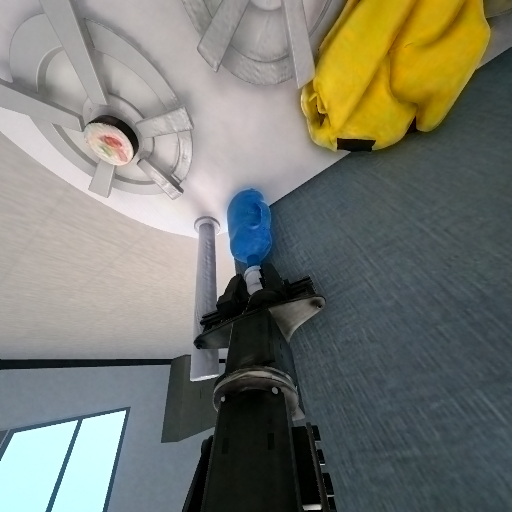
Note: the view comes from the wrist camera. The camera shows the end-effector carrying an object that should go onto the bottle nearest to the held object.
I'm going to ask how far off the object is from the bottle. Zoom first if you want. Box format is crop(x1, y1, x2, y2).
crop(220, 250, 320, 350)
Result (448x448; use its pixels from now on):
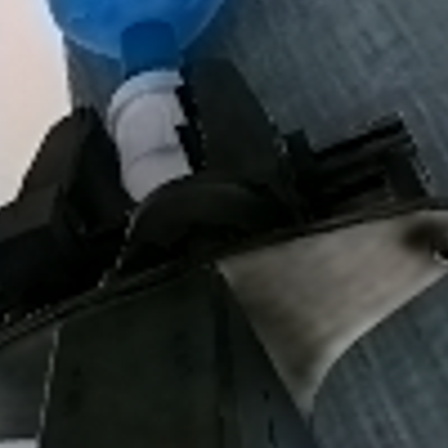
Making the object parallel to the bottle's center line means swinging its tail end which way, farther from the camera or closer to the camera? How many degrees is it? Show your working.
If it were straight, the object would be seen about 59° from end-on
It's seen about 41° from end-on
Its tail end leans 59 - 41 = 18° closer to the camera, so its leading end points farther from the camera
Answer: Farther, 18 degrees
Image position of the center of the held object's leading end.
(161, 110)
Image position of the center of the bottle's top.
(155, 77)
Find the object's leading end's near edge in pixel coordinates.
(154, 69)
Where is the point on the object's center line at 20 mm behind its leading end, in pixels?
(167, 168)
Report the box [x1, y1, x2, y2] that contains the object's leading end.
[109, 68, 213, 148]
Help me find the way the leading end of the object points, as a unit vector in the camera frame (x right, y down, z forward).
[-0.06, -0.56, 0.83]
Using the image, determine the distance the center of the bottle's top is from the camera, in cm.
18.4 cm
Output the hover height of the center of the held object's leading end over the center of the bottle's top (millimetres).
8.0 mm
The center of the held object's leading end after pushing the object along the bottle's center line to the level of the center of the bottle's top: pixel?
(156, 83)
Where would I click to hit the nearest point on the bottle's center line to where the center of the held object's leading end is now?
(160, 104)
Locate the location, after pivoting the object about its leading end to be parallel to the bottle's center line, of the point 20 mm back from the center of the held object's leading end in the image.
(175, 184)
